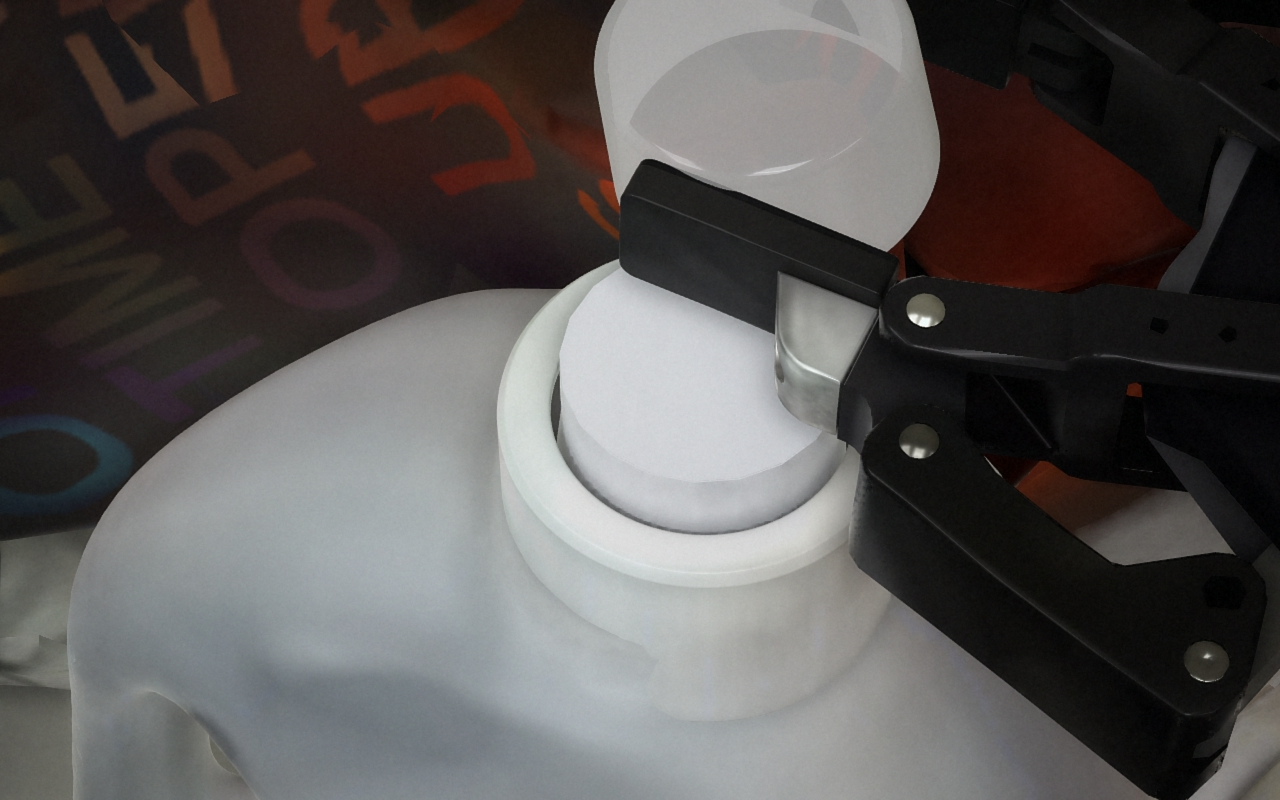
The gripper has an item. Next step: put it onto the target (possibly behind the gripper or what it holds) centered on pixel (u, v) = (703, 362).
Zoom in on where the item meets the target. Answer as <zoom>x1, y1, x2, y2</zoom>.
<zoom>310, 0, 1000, 690</zoom>
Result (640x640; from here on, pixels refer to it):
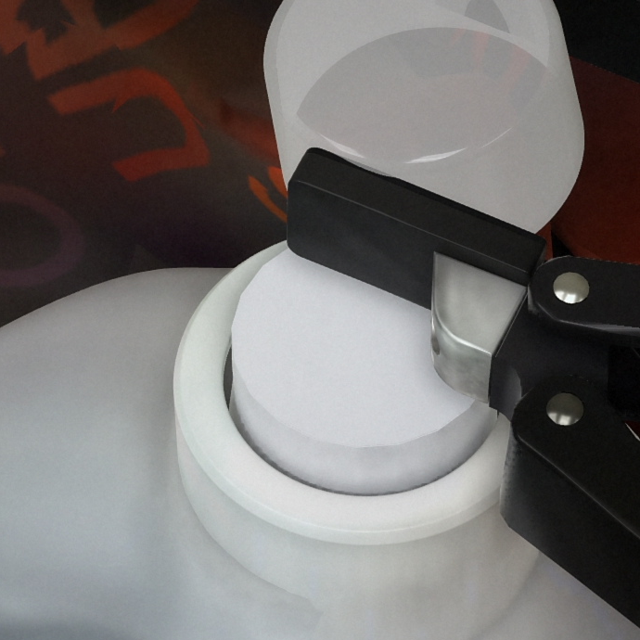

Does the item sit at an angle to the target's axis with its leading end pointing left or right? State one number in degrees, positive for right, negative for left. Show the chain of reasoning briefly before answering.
Leading end at (431, 145)
20 mm back along its center line: (417, 67)
If it were straight, that would be at (435, 62)
The difference has a component of 17.4 px left
At about 6.82 px/mm, that's 17.4 / 6.82 = 2.6 mm
Its top leans asin(2.6 / 20) = 7° that way, so its leading end points right
So: 7

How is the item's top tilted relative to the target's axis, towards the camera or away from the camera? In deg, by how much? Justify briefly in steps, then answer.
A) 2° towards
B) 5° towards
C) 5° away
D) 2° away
If it were straight, the item would be seen about 37° from end-on
It's seen about 35° from end-on
Its top leans 37 - 35 = 2° towards the camera, so its leading end points away from the camera
So: A

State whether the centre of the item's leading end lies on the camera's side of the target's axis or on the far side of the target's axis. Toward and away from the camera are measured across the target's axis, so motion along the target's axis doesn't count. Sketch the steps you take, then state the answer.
Leading end at (431, 145), target at (365, 335)
Gap along the axis ≈ 15.8 mm
Pushed straight on, it lands at (429, 207)
Its miss has a component of 130.1 px away from the camera
Scale that way ≈ 5.36 px/mm
Offset = 130.1 / 5.36 = 24.3 mm
So: far side

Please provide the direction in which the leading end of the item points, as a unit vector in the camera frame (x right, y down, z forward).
[0.13, 0.53, 0.84]

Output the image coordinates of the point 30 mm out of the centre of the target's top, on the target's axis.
(367, 217)
